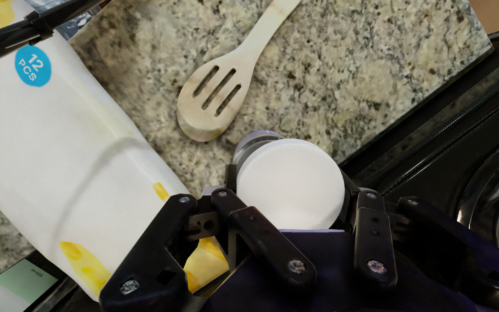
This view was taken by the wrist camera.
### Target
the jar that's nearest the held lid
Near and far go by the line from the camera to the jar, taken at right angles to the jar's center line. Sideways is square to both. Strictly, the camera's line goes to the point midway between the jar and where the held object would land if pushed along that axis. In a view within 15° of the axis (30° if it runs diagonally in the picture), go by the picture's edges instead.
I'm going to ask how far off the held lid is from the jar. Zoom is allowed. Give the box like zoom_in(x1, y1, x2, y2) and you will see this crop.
zoom_in(170, 40, 370, 240)
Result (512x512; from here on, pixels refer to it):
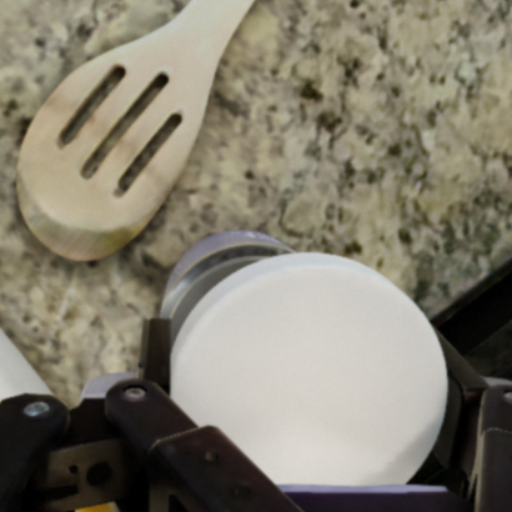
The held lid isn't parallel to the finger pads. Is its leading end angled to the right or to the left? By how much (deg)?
left, 1°
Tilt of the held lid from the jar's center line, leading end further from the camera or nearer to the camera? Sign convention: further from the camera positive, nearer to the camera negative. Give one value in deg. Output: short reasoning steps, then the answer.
Leading end at (300, 384)
10 mm back along its center line: (309, 402)
If it were straight, that would be at (308, 398)
The difference has a component of 3.6 px further from the camera
At about 4.13 px/mm, that's 3.6 / 4.13 = 0.9 mm
Its tail end leans asin(0.9 / 10) = 5° that way, so its leading end points nearer to the camera
=> -5
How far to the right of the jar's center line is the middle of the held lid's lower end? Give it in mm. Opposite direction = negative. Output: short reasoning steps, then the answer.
Leading end at (300, 384), jar at (259, 355)
Gap along the axis ≈ 36.8 mm
Pushed straight on, it lands at (276, 345)
Its miss has a component of 19.7 px to the right
Scale that way ≈ 3.29 px/mm
Offset = 19.7 / 3.29 = 6.0 mm
=> 6.0
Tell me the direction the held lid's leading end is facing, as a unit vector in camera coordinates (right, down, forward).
[-0.06, -0.26, 0.96]
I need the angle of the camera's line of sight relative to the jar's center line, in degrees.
17°
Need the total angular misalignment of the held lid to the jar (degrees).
5°
